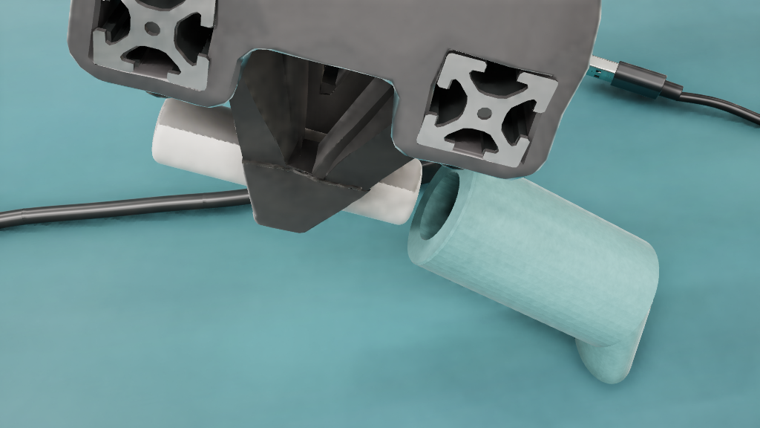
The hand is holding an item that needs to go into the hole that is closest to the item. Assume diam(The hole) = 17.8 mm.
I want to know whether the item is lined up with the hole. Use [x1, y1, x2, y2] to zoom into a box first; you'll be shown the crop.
[90, 0, 500, 410]
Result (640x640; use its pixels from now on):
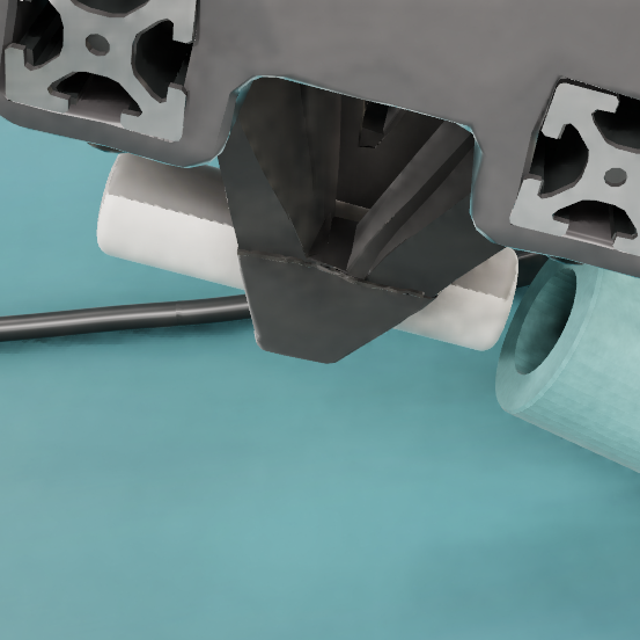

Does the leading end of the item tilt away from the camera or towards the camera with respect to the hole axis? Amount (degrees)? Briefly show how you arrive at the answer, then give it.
If it were straight, the item would be seen about 72° from end-on
It's seen about 80° from end-on
Its back end leans 80 - 72 = 8° away from the camera, so its leading end points towards the camera
Answer: 8° towards

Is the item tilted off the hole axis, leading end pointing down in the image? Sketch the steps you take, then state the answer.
Leading end at [504, 301]
50 mm back along its center line: [172, 211]
If it were straight, that would be at [192, 149]
The difference has a component of 66.1 px down in the image
At about 7.13 px/mm, that's 66.1 / 7.13 = 9.3 mm
Its back end leans asin(9.3 / 50) = 11° that way, so its leading end points up in the image
Answer: No

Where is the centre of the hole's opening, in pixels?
[544, 320]

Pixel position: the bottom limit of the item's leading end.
[490, 353]

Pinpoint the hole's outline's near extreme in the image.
[563, 330]

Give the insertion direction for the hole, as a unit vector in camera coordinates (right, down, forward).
[0.87, 0.41, 0.27]

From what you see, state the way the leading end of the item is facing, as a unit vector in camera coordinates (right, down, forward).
[0.96, 0.25, 0.14]

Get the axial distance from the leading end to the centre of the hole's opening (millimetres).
6.9

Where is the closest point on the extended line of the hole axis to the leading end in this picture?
[505, 301]

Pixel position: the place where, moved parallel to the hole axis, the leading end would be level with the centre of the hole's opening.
[543, 320]

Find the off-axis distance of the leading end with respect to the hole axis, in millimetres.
0.5
